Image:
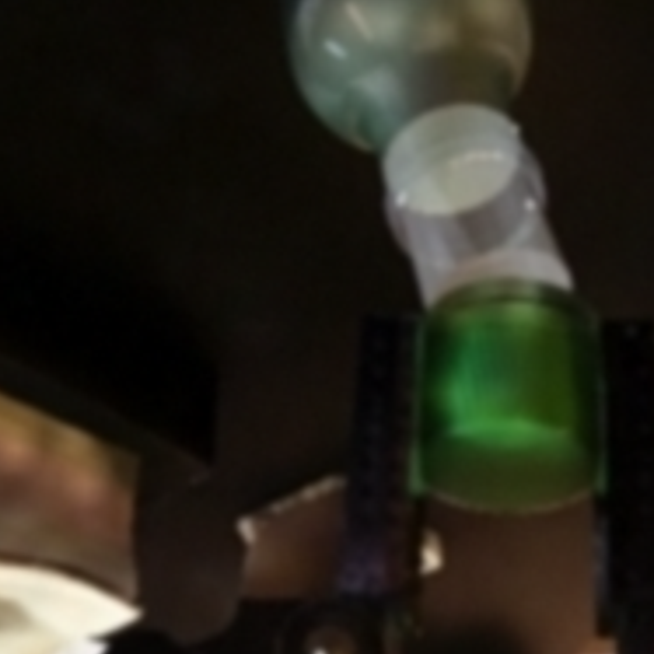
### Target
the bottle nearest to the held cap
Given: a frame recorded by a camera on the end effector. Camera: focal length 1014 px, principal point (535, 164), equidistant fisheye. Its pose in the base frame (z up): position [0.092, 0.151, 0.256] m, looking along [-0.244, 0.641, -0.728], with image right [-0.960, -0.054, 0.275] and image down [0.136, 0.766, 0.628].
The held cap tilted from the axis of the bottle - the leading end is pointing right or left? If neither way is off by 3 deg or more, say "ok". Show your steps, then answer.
Leading end at (511, 331)
20 mm back along its center line: (508, 457)
If it were straight, that would be at (552, 446)
The difference has a component of 44.8 px left
At about 7.81 px/mm, that's 44.8 / 7.81 = 5.7 mm
Its back end leans asin(5.7 / 20) = 17° that way, so its leading end points right
Answer: Right
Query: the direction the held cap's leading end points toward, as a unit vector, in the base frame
[-0.27, -0.09, -0.96]
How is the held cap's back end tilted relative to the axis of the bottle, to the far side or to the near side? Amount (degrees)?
Far side, 1 deg
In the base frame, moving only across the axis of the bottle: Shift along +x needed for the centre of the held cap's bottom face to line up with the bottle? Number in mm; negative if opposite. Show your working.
Move right ≈ 0.0 mm, along [-0.97, -0.25, 0.00]
Move to the far side ≈ -2.2 mm, along [-0.25, 0.97, 0.00]
x: 0.0 × -0.97 + -2.2 × -0.25 = 0.6 mm
Answer: 0.6
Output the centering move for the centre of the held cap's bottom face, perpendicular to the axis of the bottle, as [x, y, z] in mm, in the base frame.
[0.6, -2.2, 0.0]
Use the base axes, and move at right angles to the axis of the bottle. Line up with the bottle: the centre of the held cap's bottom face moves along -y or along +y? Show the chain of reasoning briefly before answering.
Move right ≈ 0.0 mm, along [-0.97, -0.25, 0.00]
Move to the far side ≈ -2.2 mm, along [-0.25, 0.97, 0.00]
y: 0.0 × -0.25 + -2.2 × 0.97 = -2.1 mm
Answer: -y
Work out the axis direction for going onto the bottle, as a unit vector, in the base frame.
[0.00, 0.00, -1.00]
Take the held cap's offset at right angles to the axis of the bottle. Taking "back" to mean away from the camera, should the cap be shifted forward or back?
forward
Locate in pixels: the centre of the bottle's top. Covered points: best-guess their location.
(501, 302)
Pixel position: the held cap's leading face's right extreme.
(600, 321)
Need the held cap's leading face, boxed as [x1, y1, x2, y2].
[422, 276, 600, 379]
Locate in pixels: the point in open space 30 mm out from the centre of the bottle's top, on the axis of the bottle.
(563, 477)
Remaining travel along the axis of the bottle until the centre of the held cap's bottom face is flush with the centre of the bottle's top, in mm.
3.8 mm
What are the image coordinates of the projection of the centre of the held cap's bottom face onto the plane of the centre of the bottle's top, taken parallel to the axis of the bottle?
(504, 311)
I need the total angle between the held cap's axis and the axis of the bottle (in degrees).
17 deg
